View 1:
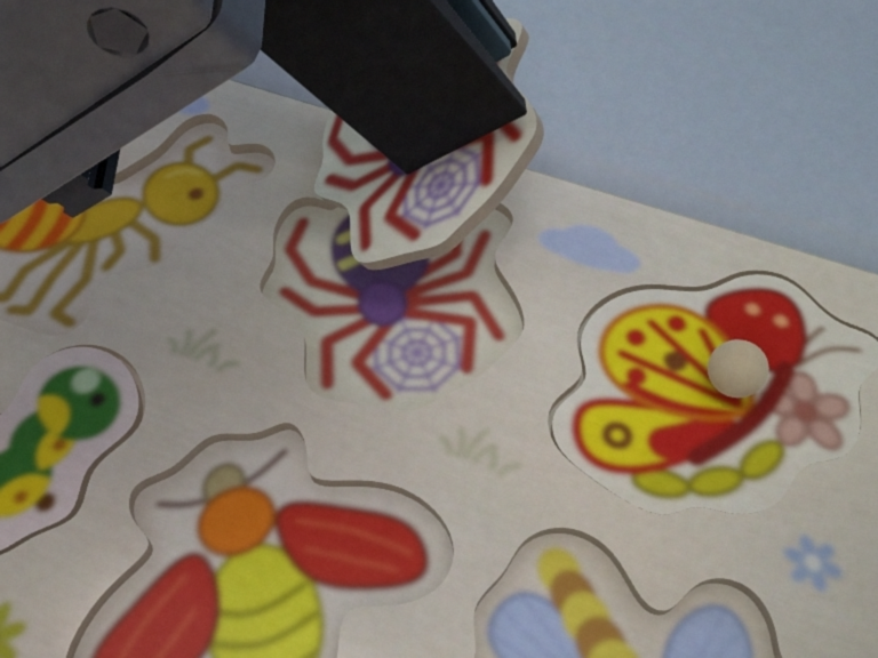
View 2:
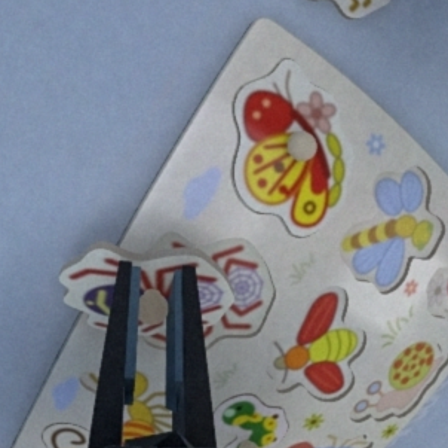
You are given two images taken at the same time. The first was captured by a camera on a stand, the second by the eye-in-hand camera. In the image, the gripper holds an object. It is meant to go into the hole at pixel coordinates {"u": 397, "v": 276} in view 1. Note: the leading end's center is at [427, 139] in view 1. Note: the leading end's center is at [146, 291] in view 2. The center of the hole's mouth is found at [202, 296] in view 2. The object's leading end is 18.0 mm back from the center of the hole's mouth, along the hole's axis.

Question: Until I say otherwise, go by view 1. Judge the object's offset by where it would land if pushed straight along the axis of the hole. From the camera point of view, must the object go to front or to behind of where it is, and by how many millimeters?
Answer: To front, 25.8 mm
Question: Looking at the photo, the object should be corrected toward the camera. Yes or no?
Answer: Yes
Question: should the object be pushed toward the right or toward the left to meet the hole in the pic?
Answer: toward the left
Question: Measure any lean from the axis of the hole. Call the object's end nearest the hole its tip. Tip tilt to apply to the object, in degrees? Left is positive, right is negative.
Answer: +32°
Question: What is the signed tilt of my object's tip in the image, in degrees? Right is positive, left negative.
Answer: 32°
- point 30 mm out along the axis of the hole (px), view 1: [392, 191]
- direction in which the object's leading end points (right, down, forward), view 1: [0.53, 0.43, 0.73]
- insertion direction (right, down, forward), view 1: [0.00, 0.53, 0.85]
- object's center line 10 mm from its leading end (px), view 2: [145, 313]
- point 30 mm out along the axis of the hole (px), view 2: [213, 328]
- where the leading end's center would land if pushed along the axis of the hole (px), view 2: [145, 274]
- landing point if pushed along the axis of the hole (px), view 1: [428, 191]
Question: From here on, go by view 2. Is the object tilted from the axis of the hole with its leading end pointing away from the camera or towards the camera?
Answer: towards
